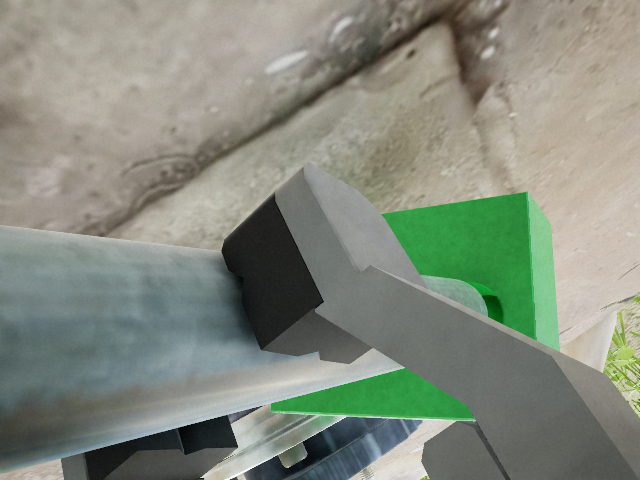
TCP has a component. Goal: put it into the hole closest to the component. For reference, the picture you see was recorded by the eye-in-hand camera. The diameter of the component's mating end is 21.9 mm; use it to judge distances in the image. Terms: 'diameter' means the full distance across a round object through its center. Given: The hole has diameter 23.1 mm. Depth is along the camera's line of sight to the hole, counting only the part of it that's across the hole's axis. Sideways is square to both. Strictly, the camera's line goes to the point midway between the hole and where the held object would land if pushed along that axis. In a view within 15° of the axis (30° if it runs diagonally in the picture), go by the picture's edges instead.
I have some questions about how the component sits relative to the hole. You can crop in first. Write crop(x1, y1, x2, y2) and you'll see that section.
crop(400, 230, 550, 380)
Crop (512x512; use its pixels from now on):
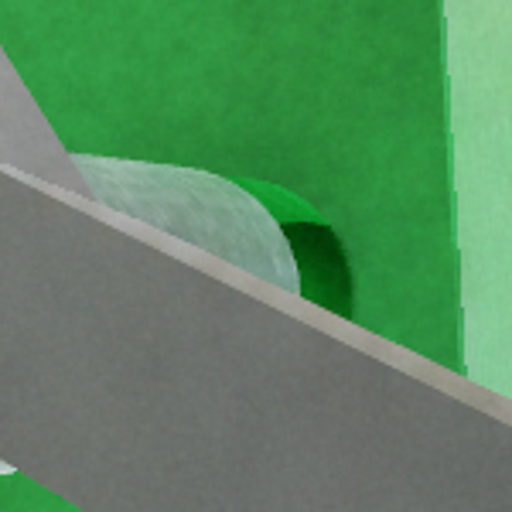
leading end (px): (174, 292)
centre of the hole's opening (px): (226, 298)
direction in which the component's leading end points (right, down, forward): [0.48, 0.09, 0.87]
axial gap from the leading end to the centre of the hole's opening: 14.3 mm
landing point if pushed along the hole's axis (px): (228, 318)
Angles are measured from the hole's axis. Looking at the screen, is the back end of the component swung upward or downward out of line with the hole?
downward
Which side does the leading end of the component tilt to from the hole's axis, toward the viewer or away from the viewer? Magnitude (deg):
away, 8°
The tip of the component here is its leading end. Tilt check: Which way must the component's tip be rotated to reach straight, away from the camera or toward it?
The tip must be rotated 8° toward the camera.
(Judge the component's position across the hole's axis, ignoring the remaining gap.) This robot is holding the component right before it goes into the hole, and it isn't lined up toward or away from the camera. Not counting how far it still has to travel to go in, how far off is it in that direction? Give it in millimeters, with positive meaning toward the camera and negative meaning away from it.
+1.0 mm
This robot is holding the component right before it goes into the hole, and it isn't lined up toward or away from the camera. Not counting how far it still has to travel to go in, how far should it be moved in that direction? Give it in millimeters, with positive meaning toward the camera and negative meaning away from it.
-1.0 mm
